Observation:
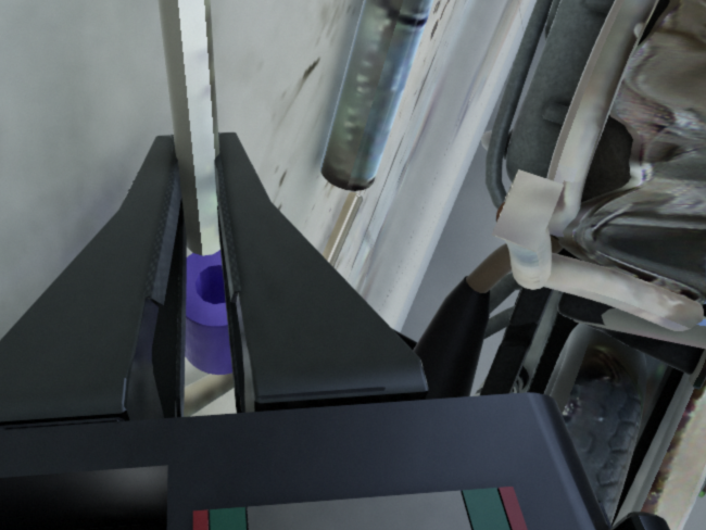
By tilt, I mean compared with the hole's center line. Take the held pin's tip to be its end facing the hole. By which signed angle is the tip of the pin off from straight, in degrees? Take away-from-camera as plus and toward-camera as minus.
-8°
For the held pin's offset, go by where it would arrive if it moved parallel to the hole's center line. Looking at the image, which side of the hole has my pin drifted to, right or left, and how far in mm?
Left, 2.0 mm
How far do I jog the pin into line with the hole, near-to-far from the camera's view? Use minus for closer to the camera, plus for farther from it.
-2.5 mm
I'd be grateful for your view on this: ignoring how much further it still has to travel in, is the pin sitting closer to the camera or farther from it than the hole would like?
farther
